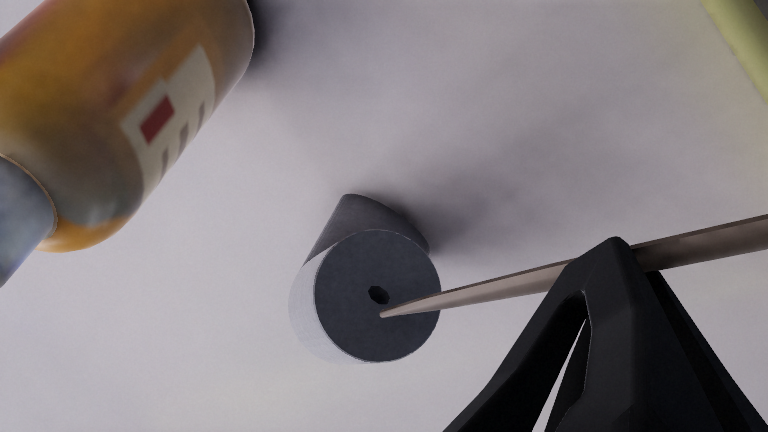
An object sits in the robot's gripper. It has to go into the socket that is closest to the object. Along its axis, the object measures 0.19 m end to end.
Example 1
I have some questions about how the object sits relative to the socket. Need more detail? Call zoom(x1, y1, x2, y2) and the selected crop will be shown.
zoom(330, 270, 430, 370)
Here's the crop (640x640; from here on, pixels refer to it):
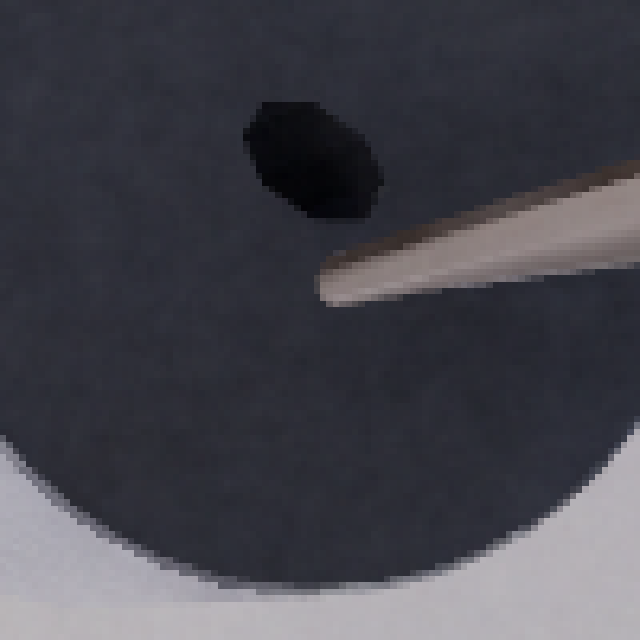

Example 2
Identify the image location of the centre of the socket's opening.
(314, 161)

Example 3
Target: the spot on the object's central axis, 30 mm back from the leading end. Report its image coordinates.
(621, 217)

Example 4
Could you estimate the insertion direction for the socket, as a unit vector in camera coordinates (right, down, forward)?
[-0.27, 0.17, 0.95]

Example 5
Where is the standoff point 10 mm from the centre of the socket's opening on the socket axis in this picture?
(367, 144)

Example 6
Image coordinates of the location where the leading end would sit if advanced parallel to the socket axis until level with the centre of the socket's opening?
(264, 296)

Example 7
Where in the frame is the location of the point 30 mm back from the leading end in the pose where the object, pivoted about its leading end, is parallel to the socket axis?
(524, 232)

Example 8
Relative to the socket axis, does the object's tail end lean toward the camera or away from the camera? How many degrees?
away, 9°

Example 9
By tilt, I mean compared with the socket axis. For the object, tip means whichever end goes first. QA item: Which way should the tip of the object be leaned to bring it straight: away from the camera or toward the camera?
The tip should be leaned 9° away from the camera.

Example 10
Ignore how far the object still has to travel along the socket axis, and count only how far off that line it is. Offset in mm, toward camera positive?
4.5 mm

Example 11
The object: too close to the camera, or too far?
Too close

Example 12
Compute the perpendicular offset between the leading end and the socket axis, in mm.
7.5 mm
